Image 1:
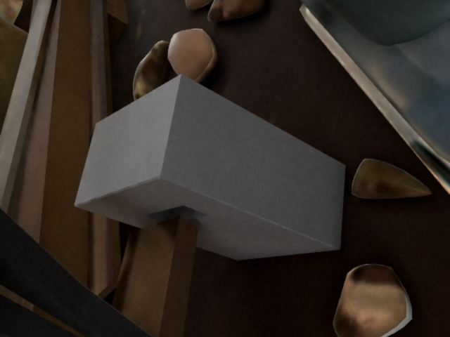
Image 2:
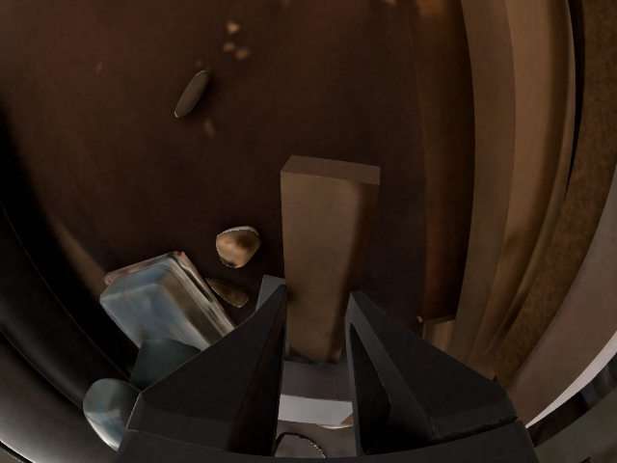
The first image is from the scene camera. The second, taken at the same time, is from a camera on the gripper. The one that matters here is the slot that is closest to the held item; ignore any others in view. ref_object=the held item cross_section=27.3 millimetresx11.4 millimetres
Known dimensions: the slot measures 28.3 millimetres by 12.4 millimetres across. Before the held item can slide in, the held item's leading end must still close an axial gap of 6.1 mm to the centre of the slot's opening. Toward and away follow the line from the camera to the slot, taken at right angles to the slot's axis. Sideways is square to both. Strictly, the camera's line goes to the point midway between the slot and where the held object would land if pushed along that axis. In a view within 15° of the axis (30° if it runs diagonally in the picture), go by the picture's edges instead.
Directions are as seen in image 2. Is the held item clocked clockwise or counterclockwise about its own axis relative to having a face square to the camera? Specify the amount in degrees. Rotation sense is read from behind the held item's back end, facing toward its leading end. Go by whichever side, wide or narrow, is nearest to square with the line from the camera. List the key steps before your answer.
Across its leading end, its midline runs from (292, 346) to (339, 356)
Square to the camera, that would run from (291, 349) to (339, 353)
So it's rolled about 7° clockwise
=> 7° clockwise
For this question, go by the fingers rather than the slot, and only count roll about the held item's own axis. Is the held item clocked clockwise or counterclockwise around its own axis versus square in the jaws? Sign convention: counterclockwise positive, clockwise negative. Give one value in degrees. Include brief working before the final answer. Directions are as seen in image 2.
Across its leading end, its midline runs from (292, 346) to (339, 356)
Square in the fingers, that would run from (291, 351) to (339, 351)
So it's rolled about 12° clockwise
=> -12
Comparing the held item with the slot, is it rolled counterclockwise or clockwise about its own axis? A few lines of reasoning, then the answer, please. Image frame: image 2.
Across its leading end, its midline runs from (292, 346) to (339, 356)
Matched to the slot, that would run from (291, 350) to (339, 352)
So it's rolled about 11° clockwise
=> Clockwise
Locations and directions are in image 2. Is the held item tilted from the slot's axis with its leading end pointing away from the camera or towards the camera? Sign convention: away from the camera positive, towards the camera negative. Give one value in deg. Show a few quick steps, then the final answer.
Leading end at (315, 351)
50 mm back along its center line: (320, 301)
If it were straight, that would be at (347, 291)
The difference has a component of 16.8 px towards the camera
At about 1.45 px/mm, that's 16.8 / 1.45 = 11.6 mm
Its back end leans asin(11.6 / 50) = 13° that way, so its leading end points away from the camera
=> 13
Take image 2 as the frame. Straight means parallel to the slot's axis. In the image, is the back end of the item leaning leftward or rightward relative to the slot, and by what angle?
Leftward, 10°
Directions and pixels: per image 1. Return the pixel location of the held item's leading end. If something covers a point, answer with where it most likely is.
(163, 230)
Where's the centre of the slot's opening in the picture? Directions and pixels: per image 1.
(175, 215)
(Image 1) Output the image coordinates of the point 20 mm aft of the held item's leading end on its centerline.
(154, 276)
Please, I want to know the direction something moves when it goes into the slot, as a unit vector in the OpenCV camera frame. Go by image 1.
[0.14, -0.92, 0.37]
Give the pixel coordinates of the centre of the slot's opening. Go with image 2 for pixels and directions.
(303, 354)
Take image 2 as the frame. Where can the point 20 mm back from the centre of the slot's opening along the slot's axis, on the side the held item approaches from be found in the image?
(313, 335)
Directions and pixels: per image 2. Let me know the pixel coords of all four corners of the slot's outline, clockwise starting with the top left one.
(280, 342), (326, 349), (327, 366), (279, 359)
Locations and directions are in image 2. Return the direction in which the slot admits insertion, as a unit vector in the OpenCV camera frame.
[-0.27, 0.82, 0.50]
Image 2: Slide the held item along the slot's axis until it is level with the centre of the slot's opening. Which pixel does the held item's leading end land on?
(312, 357)
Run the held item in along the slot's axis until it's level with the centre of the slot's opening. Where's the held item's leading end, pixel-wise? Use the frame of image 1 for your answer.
(166, 216)
